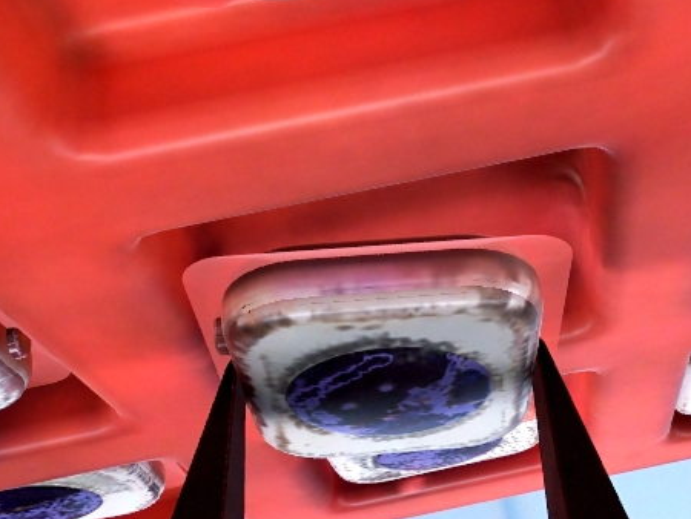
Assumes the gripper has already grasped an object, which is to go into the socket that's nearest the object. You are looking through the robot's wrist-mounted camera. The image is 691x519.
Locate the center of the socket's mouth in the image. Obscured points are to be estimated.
[401, 294]
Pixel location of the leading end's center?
[386, 325]
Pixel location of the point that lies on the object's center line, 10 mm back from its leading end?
[390, 394]
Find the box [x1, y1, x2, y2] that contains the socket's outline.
[110, 138, 625, 406]
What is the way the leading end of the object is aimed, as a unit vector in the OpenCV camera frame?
[-0.09, -0.81, 0.59]
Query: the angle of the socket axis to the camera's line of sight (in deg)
66
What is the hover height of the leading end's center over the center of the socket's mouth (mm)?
3.8
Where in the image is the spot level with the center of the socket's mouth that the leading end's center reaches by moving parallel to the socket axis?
[382, 299]
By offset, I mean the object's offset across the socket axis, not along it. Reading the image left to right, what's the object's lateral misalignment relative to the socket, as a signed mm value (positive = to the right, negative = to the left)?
-2.6 mm
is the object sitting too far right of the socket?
no
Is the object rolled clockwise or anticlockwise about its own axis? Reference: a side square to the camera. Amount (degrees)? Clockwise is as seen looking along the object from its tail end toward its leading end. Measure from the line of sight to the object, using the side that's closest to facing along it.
1° anticlockwise
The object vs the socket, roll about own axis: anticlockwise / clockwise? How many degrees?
6° clockwise
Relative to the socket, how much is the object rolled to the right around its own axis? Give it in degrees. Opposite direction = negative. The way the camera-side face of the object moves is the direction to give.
+6
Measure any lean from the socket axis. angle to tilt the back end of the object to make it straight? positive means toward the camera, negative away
-6°
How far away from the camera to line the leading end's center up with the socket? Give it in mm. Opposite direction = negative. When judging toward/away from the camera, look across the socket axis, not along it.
-0.2
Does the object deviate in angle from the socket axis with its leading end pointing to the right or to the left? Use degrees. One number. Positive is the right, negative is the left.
+6
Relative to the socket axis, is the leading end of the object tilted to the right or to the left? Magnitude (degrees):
6° right
